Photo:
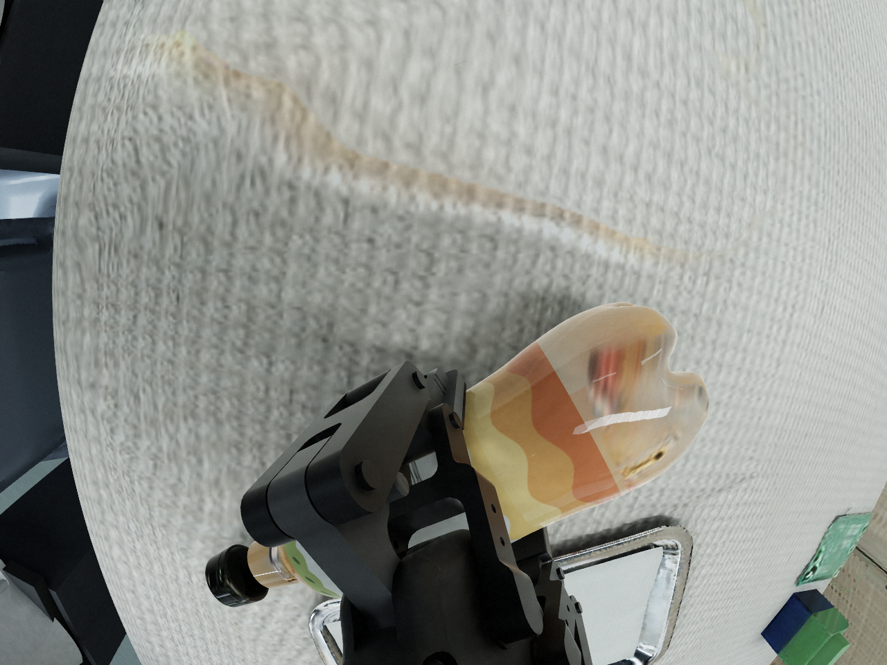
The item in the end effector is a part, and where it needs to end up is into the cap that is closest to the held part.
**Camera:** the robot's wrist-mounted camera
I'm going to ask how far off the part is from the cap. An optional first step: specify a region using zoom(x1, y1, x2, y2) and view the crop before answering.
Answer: zoom(220, 510, 340, 630)
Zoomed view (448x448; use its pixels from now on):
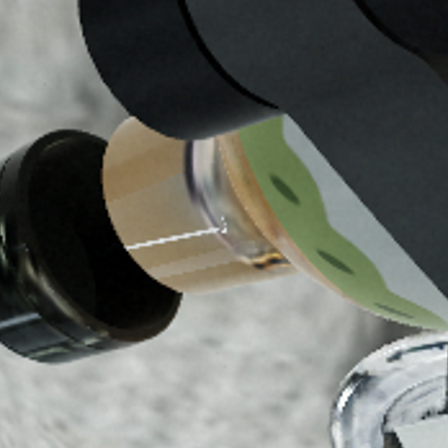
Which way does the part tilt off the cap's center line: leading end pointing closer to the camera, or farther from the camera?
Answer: Farther
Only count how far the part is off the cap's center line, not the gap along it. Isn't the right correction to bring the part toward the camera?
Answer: Yes
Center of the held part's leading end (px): (175, 202)
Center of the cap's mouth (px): (105, 233)
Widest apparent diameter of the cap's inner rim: 208 px
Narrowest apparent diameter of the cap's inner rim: 127 px
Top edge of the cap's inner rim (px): (59, 139)
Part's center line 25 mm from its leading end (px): (305, 153)
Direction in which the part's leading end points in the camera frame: [-0.85, 0.51, 0.15]
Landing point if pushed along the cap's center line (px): (113, 230)
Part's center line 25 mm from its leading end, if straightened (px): (311, 141)
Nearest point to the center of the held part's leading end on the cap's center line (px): (167, 206)
